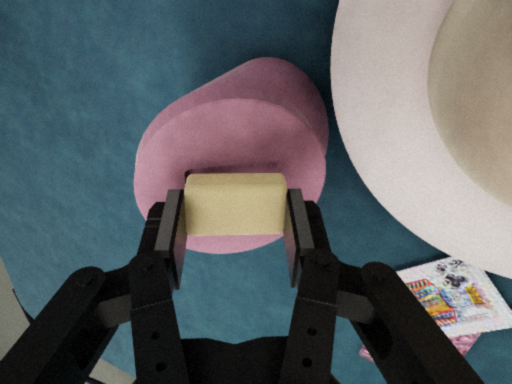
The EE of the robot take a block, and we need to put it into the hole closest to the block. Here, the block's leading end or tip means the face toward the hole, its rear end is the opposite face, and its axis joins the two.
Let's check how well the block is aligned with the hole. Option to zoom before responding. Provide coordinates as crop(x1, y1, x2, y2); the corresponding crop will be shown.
crop(140, 90, 330, 280)
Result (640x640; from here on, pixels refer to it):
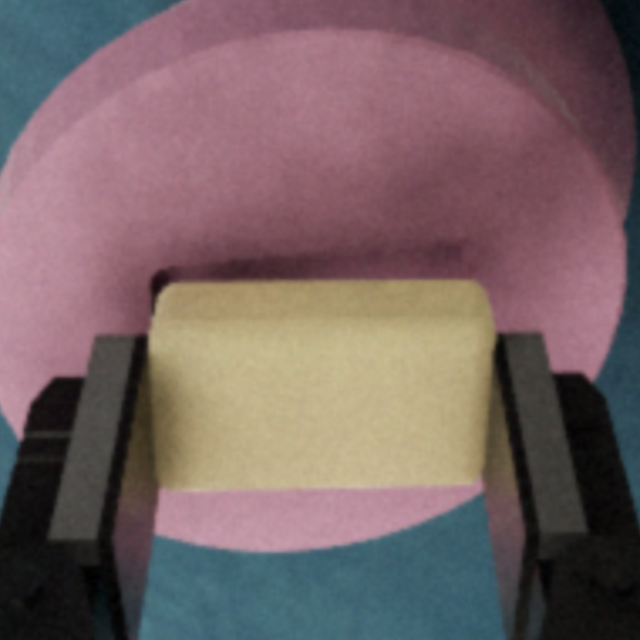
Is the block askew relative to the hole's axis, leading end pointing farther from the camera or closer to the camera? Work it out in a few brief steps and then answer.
If it were straight, the block would be seen about 40° from end-on
It's seen about 29° from end-on
Its rear end leans 40 - 29 = 11° closer to the camera, so its leading end points farther from the camera
So: Farther
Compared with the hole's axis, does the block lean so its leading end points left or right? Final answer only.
Right
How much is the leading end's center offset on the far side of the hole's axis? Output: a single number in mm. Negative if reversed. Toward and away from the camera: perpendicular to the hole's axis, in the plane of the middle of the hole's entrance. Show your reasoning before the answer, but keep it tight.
Leading end at (321,356), hole at (316,331)
Gap along the axis ≈ 9.0 mm
Pushed straight in, it lands at (312,315)
Its miss has a component of 16.5 px closer to the camera
Scale that way ≈ 5.56 px/mm
Offset = 16.5 / 5.56 = 3.0 mm
So: -3.0
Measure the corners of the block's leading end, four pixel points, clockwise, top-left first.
(155,277), (483,274), (475,428), (168,433)
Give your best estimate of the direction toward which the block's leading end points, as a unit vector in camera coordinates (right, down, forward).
[-0.05, -0.48, 0.88]
